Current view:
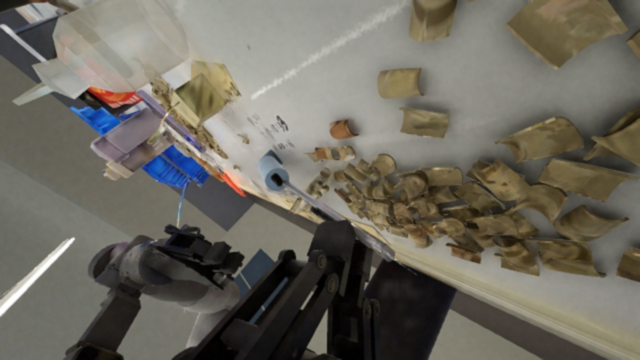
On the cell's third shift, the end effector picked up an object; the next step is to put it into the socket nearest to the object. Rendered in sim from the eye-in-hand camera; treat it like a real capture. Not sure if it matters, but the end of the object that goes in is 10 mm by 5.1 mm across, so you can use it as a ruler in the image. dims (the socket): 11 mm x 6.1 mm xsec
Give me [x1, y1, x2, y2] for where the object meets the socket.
[230, 130, 330, 230]
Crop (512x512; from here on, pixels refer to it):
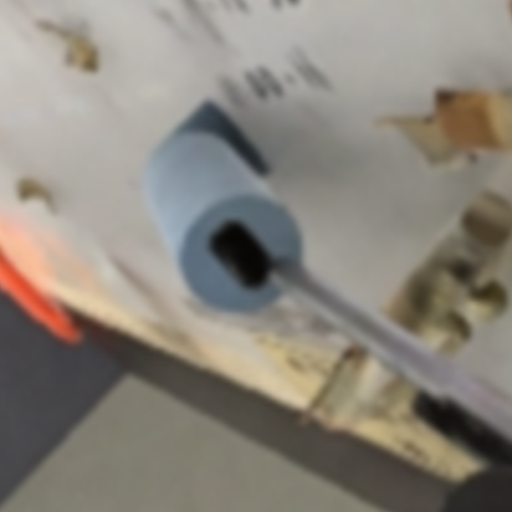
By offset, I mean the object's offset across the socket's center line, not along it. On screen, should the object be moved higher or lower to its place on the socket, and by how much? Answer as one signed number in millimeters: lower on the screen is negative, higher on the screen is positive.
+4 mm
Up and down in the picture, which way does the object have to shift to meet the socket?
Up
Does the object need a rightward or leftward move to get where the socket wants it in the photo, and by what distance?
Leftward, 8 mm
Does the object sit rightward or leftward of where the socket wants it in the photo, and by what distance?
Rightward, 8 mm
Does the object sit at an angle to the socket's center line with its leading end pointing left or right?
left
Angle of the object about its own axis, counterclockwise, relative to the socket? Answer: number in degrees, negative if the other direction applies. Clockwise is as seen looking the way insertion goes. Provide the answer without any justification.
7.5
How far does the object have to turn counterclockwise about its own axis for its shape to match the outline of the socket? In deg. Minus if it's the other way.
-7.5
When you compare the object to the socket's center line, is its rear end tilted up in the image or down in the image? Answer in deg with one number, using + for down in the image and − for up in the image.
-2.5
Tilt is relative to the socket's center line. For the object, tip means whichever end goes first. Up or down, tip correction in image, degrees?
Up 2.5°
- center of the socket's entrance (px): (243, 255)
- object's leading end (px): (294, 280)
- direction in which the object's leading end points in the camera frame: [-0.51, -0.24, 0.83]
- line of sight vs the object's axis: 27.3°
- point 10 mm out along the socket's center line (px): (256, 275)
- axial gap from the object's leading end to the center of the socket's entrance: 3 mm
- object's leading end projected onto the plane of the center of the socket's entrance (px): (290, 275)
